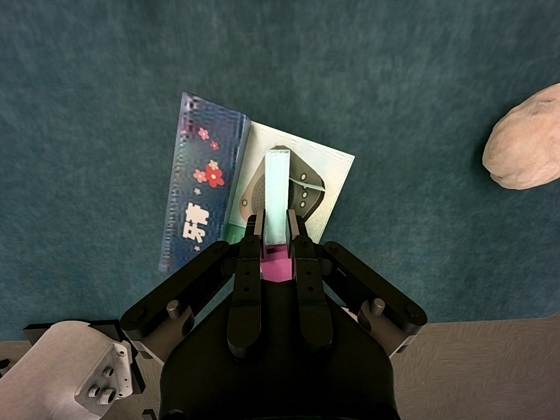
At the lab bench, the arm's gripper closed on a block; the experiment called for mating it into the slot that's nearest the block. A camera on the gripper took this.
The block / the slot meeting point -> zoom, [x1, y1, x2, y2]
[220, 180, 330, 290]
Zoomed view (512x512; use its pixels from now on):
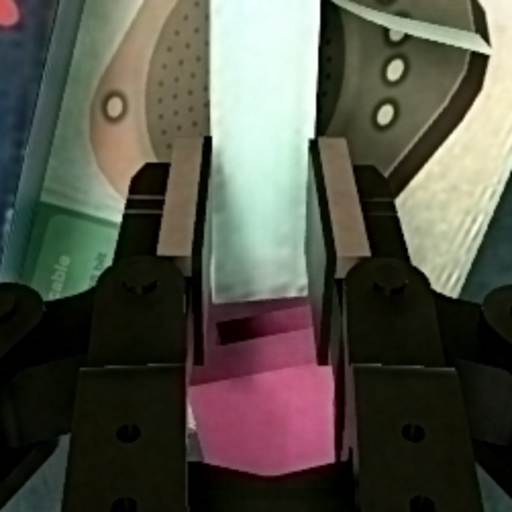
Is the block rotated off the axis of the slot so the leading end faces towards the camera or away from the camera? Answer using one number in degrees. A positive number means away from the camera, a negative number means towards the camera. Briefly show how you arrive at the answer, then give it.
If it were straight, the block would be seen about 63° from end-on
It's seen about 61° from end-on
Its back end leans 63 - 61 = 2° towards the camera, so its leading end points away from the camera
Answer: 2
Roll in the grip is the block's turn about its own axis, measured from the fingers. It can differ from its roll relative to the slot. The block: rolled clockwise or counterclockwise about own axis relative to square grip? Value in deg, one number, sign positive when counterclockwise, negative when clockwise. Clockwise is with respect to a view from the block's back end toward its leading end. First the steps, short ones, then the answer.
Across its leading end, its midline runs from (211, 295) to (304, 290)
Square in the fingers, that would run from (211, 293) to (304, 292)
So it's rolled about 6° counterclockwise
Answer: 6
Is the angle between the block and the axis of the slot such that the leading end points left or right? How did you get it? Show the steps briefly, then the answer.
Leading end at (258, 293)
50 mm back along its center line: (261, 38)
If it were straight, that would be at (203, 42)
The difference has a component of 57.1 px right
At about 5.74 px/mm, that's 57.1 / 5.74 = 9.9 mm
Its back end leans asin(9.9 / 50) = 11° that way, so its leading end points left
Answer: left
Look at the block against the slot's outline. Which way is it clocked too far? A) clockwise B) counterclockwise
B
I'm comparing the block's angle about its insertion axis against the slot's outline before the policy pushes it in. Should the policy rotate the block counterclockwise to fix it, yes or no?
No.
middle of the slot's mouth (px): (265, 324)
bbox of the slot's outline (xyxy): [215, 304, 318, 346]
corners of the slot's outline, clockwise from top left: (215, 322), (314, 304), (318, 326), (215, 346)
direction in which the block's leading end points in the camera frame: [-0.02, 0.94, 0.33]
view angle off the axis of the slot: 61°
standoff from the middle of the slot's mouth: 5.9 mm
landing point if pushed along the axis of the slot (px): (264, 319)
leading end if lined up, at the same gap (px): (260, 298)
